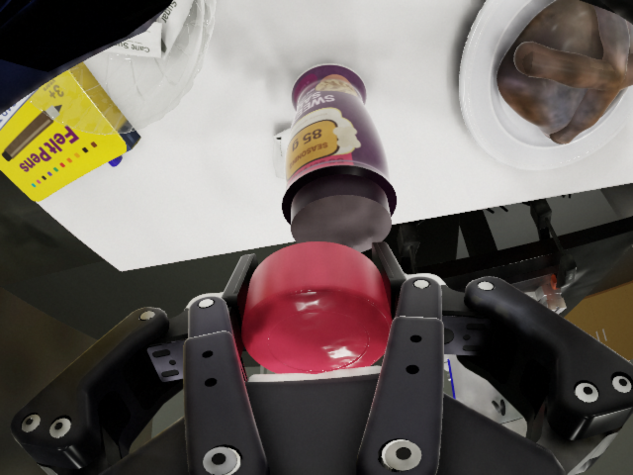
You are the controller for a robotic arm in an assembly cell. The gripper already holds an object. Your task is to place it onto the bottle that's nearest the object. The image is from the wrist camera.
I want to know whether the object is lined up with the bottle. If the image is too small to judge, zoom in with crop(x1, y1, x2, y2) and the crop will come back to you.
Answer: crop(200, 130, 480, 410)
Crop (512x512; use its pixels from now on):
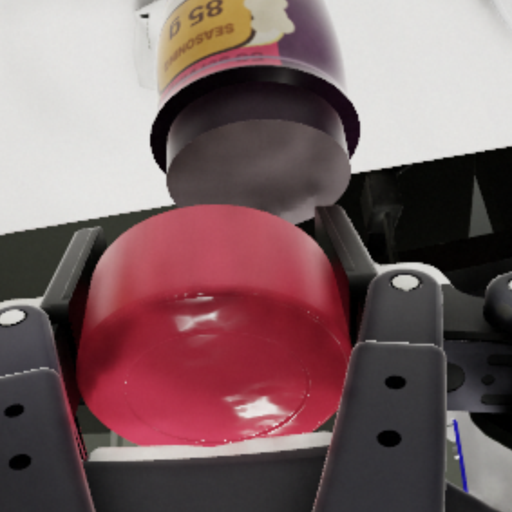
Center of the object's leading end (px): (213, 305)
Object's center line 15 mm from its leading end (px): (215, 362)
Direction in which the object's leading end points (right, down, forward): [-0.02, -0.55, 0.83]
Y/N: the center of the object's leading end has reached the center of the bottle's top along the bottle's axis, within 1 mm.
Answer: No
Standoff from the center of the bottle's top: 29.6 mm
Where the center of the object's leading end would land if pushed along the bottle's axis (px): (210, 185)
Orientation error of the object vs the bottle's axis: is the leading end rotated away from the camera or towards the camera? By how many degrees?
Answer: 21 deg away
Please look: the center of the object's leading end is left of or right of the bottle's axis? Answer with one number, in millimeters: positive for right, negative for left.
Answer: -11.0
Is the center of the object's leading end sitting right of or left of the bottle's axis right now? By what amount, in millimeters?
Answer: 11.0 mm left
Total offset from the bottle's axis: 11.0 mm
